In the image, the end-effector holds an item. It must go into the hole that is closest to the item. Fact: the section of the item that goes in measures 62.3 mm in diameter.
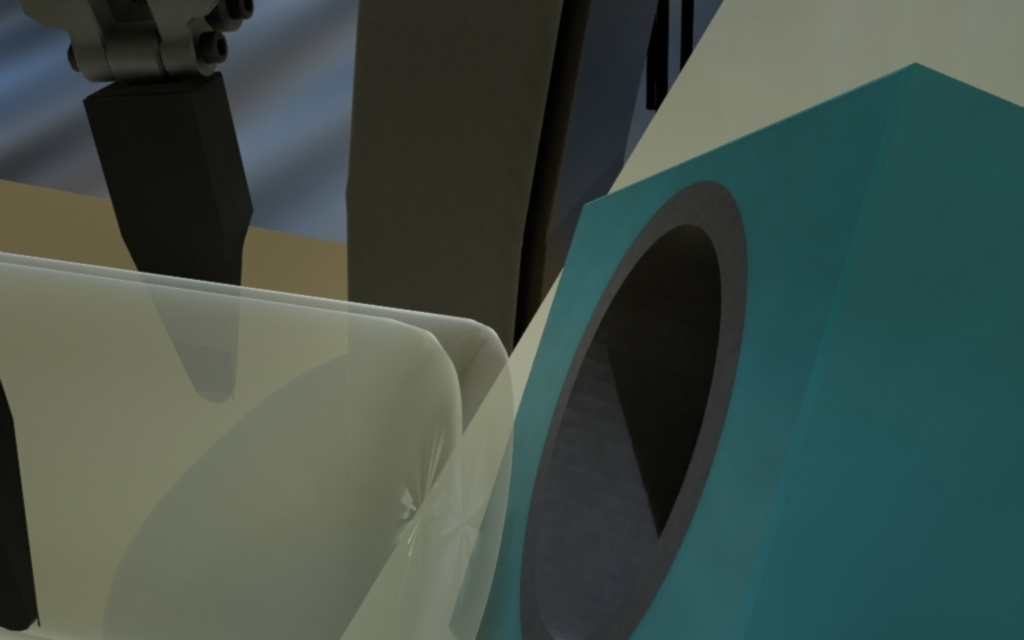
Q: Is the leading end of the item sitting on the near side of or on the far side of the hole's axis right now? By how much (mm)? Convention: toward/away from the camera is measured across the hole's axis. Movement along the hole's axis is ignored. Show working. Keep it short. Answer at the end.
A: Leading end at (471, 523), hole at (617, 427)
Gap along the axis ≈ 13.4 mm
Pushed straight in, it lands at (551, 547)
Its miss has a component of 28.2 px to the far side
Scale that way ≈ 1.94 px/mm
Offset = 28.2 / 1.94 = 14.5 mm
So: 14.5 mm to the far side

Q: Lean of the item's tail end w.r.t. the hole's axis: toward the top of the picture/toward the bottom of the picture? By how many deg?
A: 8 degrees down

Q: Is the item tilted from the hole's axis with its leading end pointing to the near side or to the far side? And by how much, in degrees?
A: 25 degrees to the near side

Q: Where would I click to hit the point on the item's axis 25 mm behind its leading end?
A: (319, 496)

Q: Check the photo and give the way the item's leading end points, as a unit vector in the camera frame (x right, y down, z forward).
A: [0.97, 0.14, -0.21]
